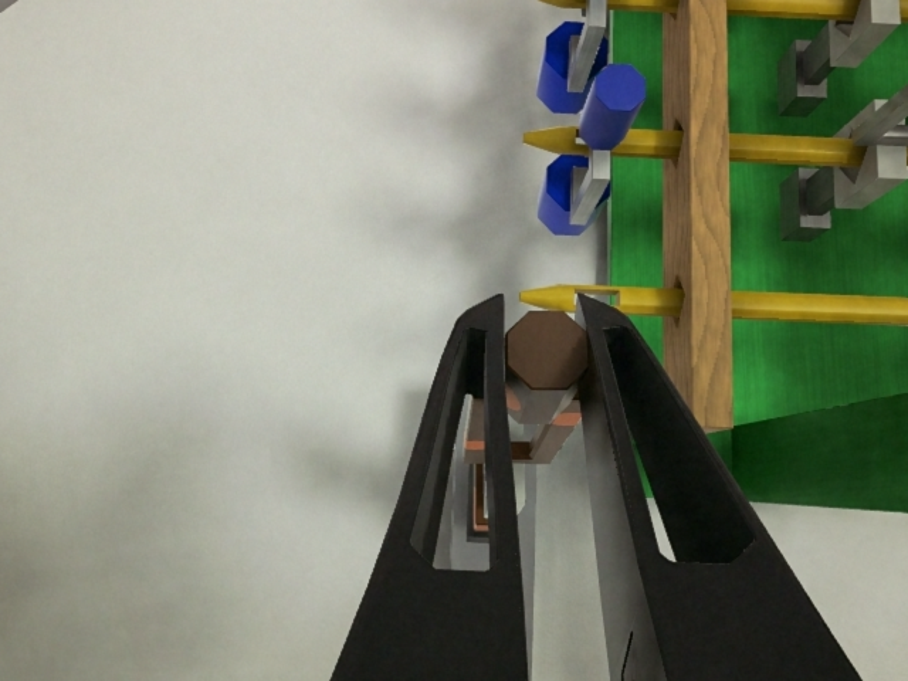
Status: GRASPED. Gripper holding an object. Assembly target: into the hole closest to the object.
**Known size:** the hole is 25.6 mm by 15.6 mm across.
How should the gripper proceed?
Tilt the object's rear end 10° toward the bottom of the picture, pivoting on its leading end. Then push it straight in.
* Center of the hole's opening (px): [492, 501]
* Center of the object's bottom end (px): [490, 496]
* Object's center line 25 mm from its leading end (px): [496, 481]
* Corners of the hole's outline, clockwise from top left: [469, 458], [519, 460], [516, 544], [466, 542]
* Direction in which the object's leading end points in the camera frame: [-0.02, 0.34, 0.94]
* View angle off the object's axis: 10°
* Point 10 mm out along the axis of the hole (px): [494, 501]
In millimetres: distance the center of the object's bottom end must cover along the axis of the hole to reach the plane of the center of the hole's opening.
Can't tell exactly when looking along the axis: about 4 to 31 mm. A look from the side would help.
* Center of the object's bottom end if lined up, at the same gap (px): [495, 502]
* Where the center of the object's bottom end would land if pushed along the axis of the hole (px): [487, 495]
